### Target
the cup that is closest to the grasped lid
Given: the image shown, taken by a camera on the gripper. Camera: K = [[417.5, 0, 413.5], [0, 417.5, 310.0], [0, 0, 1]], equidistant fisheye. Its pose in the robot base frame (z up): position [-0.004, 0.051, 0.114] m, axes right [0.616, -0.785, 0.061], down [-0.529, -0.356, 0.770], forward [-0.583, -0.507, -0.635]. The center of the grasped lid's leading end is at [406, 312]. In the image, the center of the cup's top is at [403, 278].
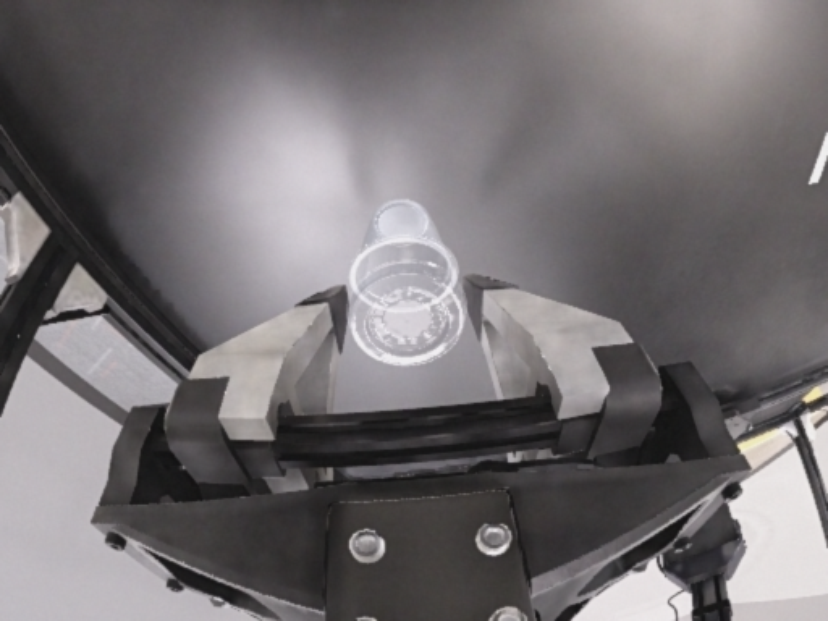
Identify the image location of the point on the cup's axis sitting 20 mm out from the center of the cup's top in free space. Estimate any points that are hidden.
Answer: [406, 318]

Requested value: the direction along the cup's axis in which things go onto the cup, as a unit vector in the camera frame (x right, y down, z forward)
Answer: [-0.06, -0.77, 0.64]

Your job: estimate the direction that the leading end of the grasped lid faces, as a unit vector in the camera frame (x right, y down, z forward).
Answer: [-0.06, -0.58, 0.81]

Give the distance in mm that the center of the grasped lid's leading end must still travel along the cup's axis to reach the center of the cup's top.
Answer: 11.5 mm

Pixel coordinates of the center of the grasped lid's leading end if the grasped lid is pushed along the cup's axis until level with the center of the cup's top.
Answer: [405, 290]

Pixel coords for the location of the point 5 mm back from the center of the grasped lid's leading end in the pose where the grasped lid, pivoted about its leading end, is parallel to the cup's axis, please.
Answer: [407, 322]

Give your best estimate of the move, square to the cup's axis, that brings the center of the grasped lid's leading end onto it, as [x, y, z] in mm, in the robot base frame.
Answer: [5.3, 4.9, 0.0]

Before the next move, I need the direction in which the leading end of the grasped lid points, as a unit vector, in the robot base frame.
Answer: [-0.21, -0.16, -0.97]

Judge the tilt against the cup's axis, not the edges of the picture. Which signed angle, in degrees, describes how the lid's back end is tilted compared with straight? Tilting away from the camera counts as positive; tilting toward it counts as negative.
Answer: -15°

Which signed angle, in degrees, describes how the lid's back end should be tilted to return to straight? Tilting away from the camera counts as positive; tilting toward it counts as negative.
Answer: +15°

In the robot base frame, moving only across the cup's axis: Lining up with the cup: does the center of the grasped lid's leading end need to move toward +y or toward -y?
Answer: +y

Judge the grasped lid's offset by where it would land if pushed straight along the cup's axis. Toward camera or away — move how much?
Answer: 7.1 mm toward the camera.

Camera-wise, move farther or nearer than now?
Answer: Nearer

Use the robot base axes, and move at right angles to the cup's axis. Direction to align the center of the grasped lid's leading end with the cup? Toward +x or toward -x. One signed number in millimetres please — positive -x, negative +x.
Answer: -5.3
